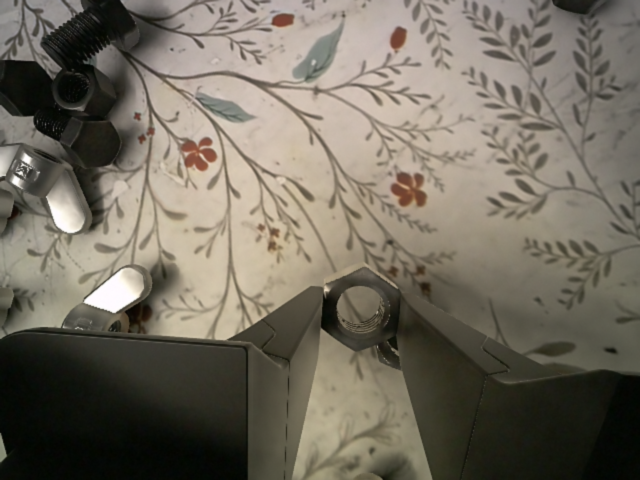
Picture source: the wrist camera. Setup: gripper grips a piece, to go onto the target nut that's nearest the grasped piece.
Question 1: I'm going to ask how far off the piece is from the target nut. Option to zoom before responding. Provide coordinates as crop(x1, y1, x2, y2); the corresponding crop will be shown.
crop(210, 130, 490, 410)
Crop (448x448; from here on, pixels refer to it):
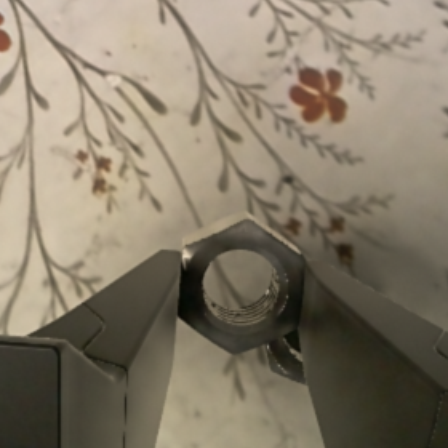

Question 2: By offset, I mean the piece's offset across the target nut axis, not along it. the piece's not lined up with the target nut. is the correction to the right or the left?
to the right

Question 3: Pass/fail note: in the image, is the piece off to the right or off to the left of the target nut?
Off to the left

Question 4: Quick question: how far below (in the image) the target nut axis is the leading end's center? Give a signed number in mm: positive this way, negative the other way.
-13.5

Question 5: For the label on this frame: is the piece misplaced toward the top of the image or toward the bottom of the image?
Top

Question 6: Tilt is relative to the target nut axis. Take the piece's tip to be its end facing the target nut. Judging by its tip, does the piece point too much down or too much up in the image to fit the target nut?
up

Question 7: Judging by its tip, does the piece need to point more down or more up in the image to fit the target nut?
down
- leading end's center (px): x=236, y=272
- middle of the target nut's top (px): x=316, y=332

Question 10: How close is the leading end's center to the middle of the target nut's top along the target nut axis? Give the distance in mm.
Hard to tell when looking along the axis: probably 6 to 20 mm. A side view would settle it.
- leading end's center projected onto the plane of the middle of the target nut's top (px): x=237, y=268
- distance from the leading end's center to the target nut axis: 21.7 mm
